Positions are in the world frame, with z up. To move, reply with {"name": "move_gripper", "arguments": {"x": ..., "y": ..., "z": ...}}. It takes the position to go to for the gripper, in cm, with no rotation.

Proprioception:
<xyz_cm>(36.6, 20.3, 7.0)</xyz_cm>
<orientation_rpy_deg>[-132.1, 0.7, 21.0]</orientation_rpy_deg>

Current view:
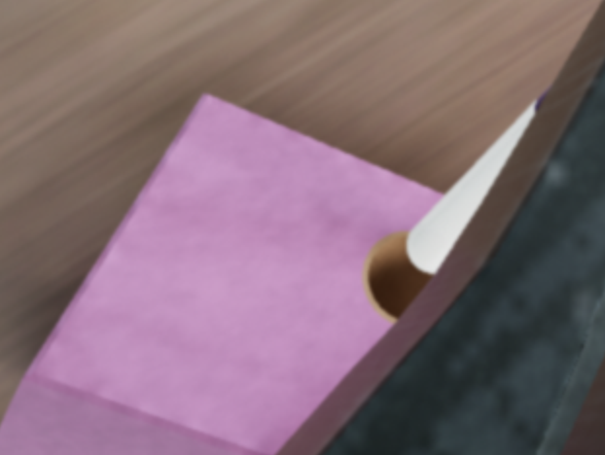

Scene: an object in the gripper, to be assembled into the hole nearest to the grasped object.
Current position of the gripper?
(36.6, 20.3, 7.0)
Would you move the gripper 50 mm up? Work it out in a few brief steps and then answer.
Now at (36.6, 20.3, 7.0)
Move by (0.0, 0.0, 5.0)
x: 36.6 + 0.0 = 36.6
y: 20.3 + 0.0 = 20.3
z: 7.0 + 5.0 = 12.0
=> {"name": "move_gripper", "arguments": {"x": 36.6, "y": 20.3, "z": 12.0}}
